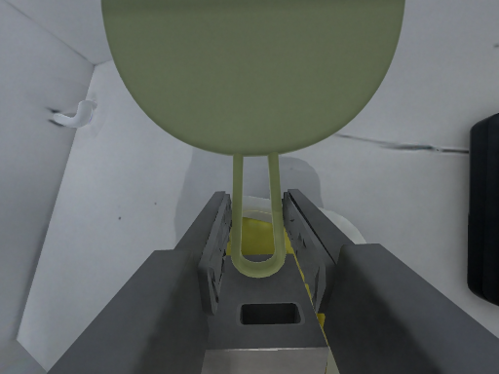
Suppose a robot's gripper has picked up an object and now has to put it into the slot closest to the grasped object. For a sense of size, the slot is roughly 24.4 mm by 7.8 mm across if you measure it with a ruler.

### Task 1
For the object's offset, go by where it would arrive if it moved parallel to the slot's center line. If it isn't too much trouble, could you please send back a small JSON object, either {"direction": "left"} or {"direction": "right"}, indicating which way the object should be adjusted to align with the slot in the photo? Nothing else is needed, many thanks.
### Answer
{"direction": "right"}
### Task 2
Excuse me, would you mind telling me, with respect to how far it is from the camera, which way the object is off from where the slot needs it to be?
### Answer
Too far from the camera
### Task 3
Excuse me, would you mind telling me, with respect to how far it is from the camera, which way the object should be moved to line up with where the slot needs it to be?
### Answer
Nearer the camera
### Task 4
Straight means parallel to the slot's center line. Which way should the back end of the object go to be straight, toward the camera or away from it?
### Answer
Toward the camera, by 14°.
